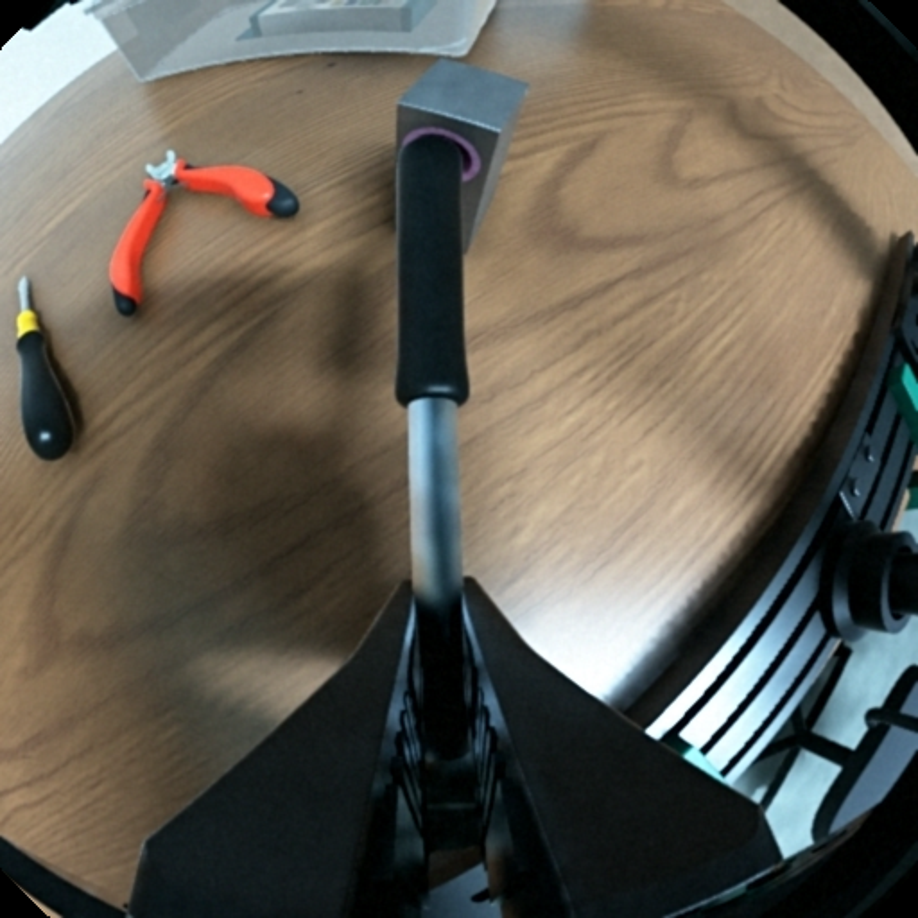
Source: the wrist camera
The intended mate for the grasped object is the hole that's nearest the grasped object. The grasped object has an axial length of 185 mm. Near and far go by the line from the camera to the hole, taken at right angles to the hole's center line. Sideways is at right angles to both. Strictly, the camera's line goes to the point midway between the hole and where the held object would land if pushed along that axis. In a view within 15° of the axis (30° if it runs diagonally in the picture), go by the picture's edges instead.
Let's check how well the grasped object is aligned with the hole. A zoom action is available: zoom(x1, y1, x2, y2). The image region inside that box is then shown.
zoom(270, 30, 600, 360)
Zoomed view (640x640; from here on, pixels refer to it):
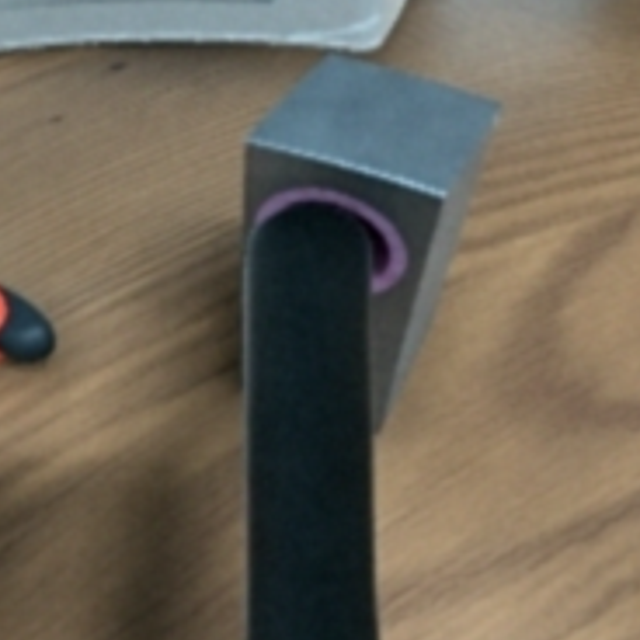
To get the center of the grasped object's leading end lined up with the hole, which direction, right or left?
Right
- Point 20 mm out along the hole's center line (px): x=281, y=317
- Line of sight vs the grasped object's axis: 38°
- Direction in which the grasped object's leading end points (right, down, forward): [-0.03, -0.98, 0.18]
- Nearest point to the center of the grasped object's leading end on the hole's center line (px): x=321, y=255
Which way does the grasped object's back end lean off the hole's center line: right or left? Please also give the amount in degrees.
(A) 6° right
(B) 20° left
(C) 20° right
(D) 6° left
C
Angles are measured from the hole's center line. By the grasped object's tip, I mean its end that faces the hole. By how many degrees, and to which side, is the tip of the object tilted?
20° to the left
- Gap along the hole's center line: 0.34 cm
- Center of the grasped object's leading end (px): x=308, y=233
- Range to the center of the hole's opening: 14.6 cm
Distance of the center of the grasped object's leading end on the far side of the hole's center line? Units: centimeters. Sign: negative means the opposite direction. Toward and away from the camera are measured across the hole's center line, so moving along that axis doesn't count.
-0.28
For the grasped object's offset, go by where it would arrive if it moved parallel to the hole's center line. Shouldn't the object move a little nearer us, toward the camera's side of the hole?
No
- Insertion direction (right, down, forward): [0.34, -0.92, 0.18]
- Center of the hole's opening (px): x=329, y=243
